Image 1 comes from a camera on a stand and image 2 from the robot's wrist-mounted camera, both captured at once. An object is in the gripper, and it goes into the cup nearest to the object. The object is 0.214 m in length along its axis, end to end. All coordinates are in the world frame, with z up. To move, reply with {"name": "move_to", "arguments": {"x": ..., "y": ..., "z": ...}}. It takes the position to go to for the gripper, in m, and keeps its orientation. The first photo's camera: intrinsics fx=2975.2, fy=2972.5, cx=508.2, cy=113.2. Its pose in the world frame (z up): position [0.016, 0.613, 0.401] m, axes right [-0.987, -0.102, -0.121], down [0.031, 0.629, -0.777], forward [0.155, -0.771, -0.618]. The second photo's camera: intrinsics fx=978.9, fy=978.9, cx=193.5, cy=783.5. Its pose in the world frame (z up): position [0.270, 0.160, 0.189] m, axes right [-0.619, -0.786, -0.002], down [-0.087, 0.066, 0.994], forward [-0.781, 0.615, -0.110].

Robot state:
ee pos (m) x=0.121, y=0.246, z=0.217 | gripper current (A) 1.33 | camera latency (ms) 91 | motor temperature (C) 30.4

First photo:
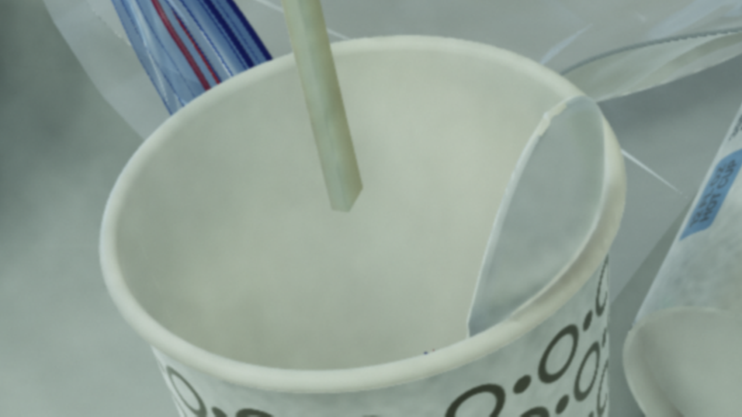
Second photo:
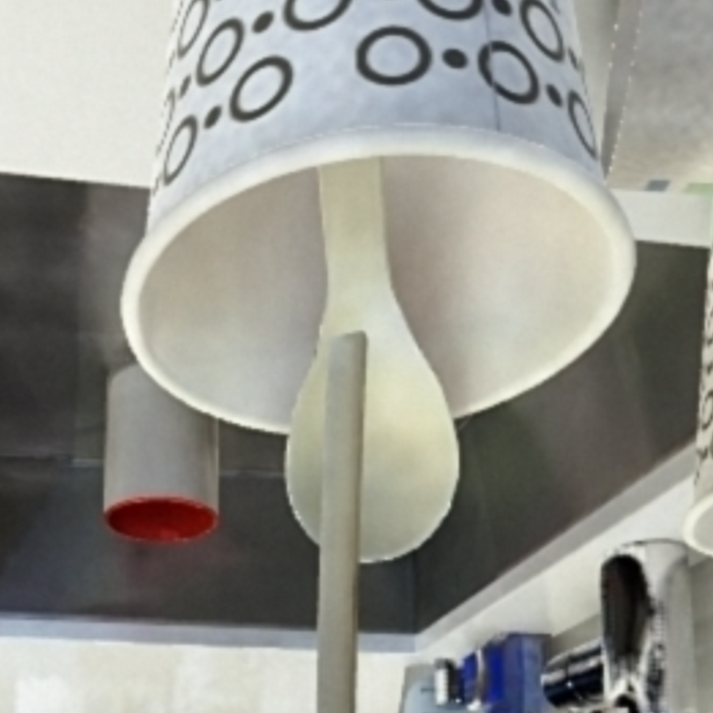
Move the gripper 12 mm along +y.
{"name": "move_to", "arguments": {"x": 0.121, "y": 0.258, "z": 0.217}}
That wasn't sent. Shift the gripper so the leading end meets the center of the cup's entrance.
{"name": "move_to", "arguments": {"x": 0.120, "y": 0.243, "z": 0.215}}
